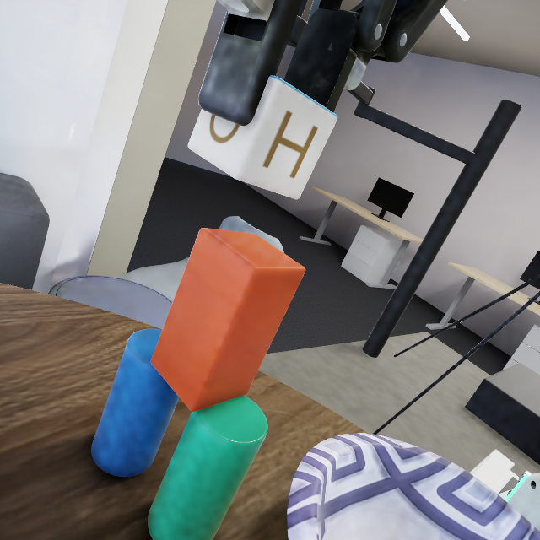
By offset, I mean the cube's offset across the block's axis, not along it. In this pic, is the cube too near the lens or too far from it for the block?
Too far

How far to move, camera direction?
2.8 mm toward the camera.

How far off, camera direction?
2.8 mm too far from the camera.

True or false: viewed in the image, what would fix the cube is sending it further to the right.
True

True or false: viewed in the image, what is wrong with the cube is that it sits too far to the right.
False

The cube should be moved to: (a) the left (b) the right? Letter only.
b

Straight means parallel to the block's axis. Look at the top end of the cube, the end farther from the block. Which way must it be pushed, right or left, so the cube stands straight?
Left
